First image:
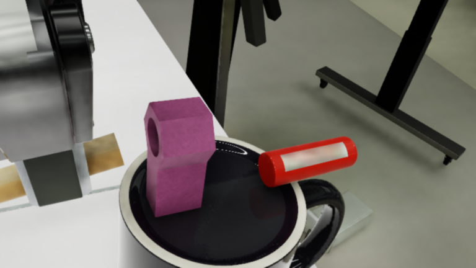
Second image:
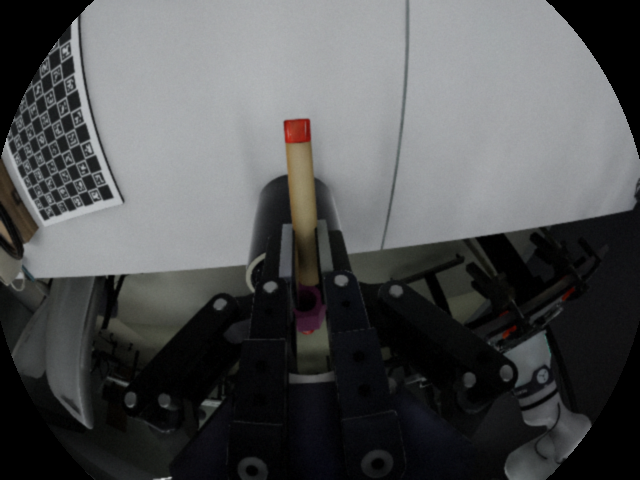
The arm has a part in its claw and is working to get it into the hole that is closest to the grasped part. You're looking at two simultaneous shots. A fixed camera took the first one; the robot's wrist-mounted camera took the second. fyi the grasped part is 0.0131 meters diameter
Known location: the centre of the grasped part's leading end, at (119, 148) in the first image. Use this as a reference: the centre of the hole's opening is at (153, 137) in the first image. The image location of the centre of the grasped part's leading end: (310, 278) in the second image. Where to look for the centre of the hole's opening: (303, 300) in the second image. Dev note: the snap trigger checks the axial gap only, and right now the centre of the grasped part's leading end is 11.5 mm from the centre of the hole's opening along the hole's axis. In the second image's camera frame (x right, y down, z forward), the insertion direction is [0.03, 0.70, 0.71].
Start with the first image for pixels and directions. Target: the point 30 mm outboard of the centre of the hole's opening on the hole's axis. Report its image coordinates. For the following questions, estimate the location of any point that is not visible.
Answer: (68, 149)
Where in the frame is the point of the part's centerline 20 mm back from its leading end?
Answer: (65, 165)
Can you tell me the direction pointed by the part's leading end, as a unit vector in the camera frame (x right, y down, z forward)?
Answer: [0.91, -0.30, 0.27]
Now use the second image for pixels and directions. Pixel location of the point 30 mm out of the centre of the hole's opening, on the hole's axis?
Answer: (298, 269)
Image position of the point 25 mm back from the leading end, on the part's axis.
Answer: (306, 241)
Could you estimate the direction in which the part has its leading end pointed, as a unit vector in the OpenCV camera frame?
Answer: [0.05, 0.84, 0.54]
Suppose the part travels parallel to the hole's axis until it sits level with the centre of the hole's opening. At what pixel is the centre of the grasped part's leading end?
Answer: (311, 288)
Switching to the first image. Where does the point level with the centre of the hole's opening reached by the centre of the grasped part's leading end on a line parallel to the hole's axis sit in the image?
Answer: (148, 144)
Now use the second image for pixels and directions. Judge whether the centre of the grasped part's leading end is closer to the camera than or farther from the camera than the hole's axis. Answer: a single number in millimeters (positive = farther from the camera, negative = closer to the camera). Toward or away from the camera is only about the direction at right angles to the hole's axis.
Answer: 7
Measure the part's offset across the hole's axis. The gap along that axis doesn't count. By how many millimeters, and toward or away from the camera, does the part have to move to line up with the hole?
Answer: 7 mm toward the camera.
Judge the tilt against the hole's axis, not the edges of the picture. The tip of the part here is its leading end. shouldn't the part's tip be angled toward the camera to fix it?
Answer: no
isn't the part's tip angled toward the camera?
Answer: yes
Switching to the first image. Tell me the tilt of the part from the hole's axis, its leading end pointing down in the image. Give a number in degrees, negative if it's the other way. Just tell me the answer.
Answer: -9
